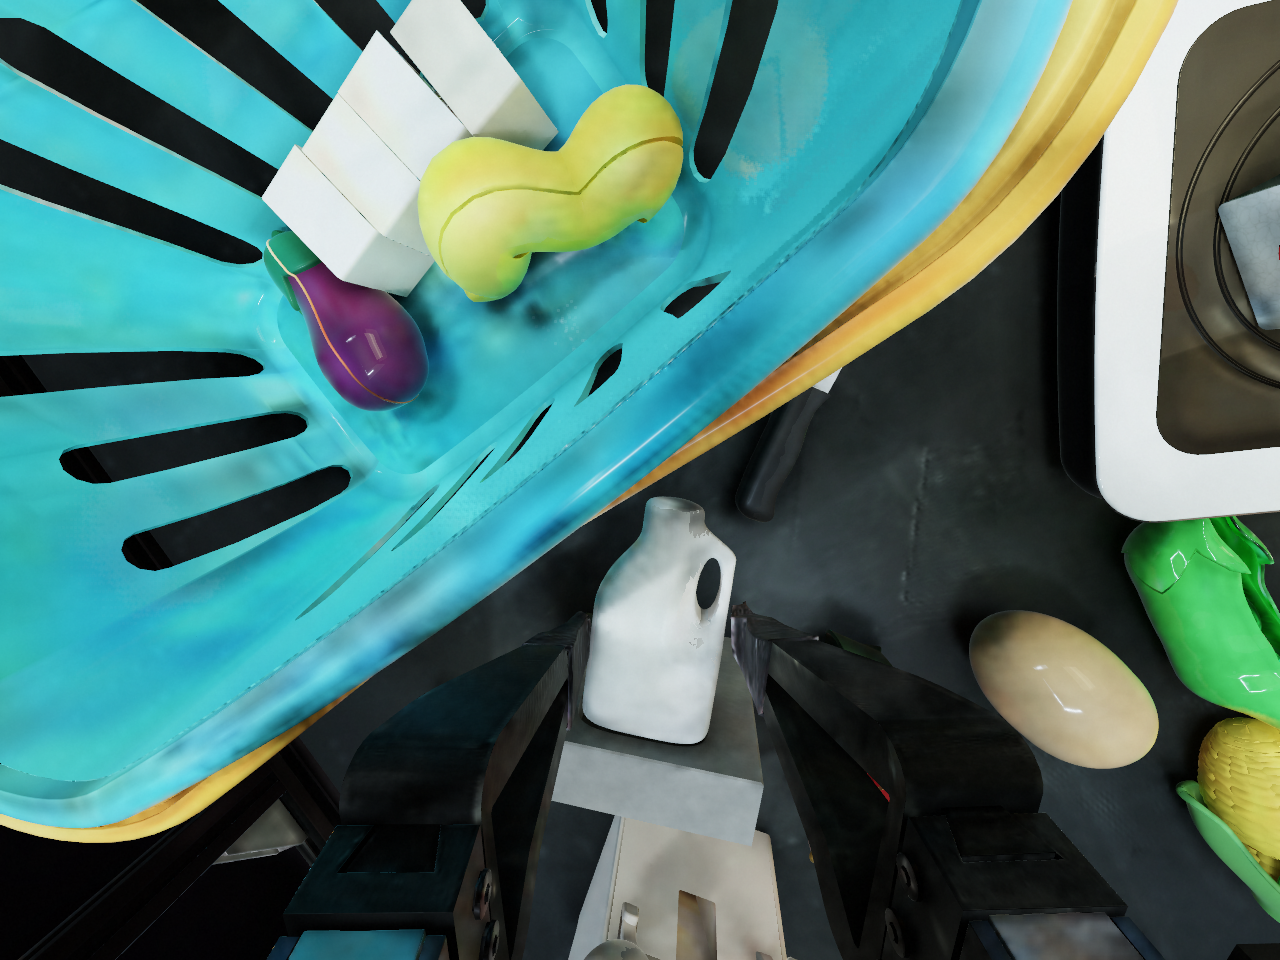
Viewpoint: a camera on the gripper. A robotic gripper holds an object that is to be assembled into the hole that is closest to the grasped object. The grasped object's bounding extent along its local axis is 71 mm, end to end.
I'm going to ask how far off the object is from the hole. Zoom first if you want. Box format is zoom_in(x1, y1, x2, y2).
zoom_in(420, 430, 870, 880)
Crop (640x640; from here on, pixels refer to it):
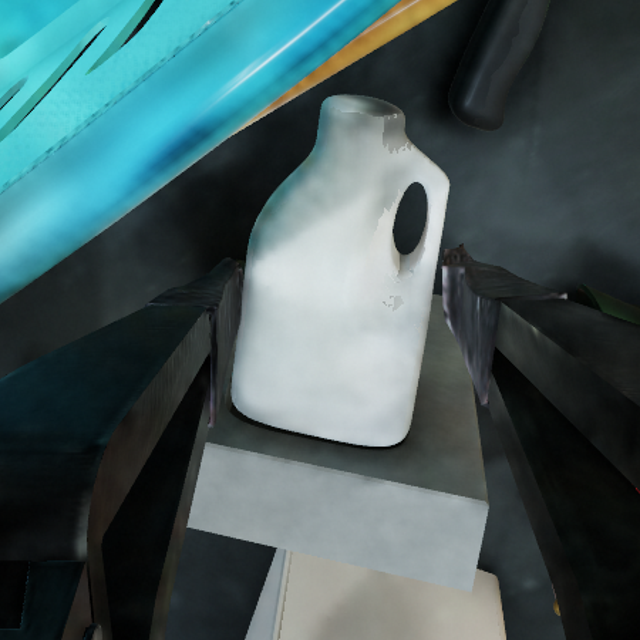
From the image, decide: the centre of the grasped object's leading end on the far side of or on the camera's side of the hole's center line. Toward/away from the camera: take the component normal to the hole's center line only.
camera's side
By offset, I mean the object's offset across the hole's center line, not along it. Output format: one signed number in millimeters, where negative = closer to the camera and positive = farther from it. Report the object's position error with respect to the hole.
-4
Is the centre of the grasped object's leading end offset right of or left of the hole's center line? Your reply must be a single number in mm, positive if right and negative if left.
0
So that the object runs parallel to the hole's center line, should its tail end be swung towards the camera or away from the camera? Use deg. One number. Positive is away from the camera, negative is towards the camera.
-3
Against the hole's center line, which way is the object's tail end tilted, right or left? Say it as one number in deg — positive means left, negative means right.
-1
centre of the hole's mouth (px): [320, 390]
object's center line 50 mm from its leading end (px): [350, 196]
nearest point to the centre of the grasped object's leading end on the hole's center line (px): [321, 385]
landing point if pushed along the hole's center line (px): [321, 401]
